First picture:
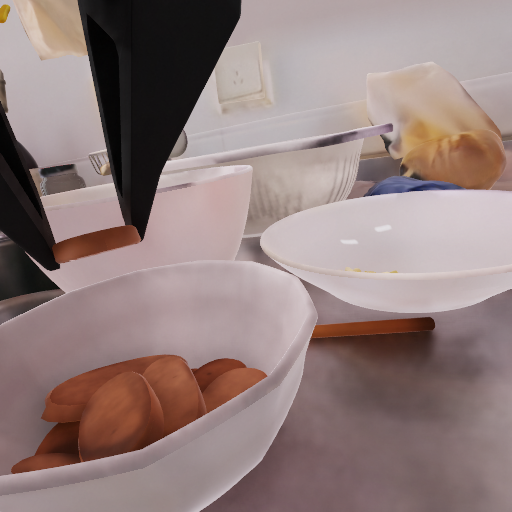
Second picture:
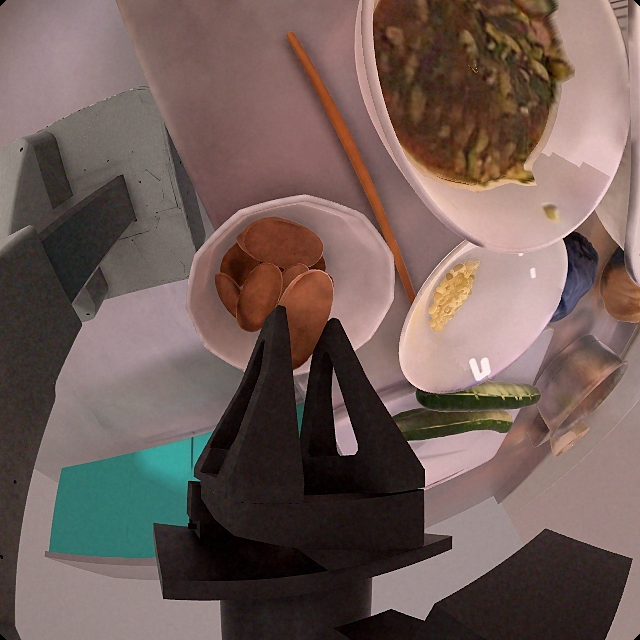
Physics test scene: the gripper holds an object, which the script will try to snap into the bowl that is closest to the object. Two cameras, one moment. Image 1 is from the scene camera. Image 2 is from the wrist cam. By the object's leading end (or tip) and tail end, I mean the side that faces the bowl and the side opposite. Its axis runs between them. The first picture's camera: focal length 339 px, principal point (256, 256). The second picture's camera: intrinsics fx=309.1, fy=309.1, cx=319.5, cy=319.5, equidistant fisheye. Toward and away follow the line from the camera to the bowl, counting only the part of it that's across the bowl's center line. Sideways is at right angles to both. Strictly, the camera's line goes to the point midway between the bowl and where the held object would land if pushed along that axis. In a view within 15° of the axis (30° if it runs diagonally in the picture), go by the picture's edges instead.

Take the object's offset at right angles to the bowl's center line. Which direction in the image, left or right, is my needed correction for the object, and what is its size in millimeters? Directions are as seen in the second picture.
Right, 1.9 mm
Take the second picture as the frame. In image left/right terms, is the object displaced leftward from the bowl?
Yes
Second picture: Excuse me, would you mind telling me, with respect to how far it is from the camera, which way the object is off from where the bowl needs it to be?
Too near the camera
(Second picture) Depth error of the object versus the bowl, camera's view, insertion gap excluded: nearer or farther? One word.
nearer
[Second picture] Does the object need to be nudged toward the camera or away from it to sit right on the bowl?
Away from it
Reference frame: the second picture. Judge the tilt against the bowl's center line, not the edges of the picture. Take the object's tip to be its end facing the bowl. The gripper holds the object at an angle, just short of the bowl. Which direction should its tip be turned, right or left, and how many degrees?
Right, 7.1 degrees
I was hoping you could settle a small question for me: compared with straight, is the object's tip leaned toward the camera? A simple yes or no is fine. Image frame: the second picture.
No
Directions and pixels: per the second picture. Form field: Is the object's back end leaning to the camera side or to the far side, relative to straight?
The back end leans 10.2° to the camera side.
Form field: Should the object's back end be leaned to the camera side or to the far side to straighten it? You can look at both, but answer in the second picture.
The back end should be leaned 10.2° to the far side.
